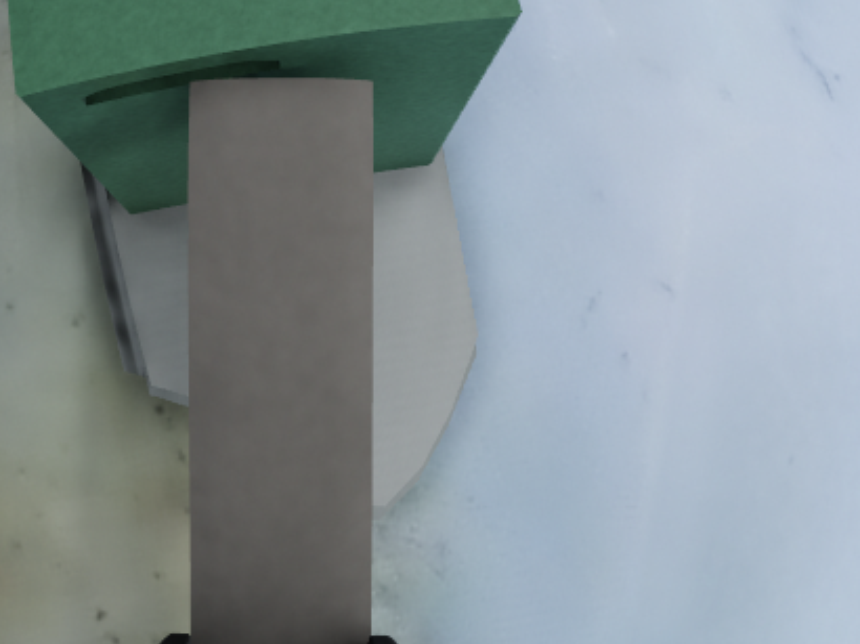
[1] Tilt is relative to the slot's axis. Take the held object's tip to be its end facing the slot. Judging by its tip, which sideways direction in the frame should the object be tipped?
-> Left

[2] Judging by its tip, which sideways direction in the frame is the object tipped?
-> Right

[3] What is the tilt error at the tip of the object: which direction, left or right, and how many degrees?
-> Right, 10°

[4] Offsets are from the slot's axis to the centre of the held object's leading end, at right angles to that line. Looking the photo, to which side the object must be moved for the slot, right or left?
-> Left
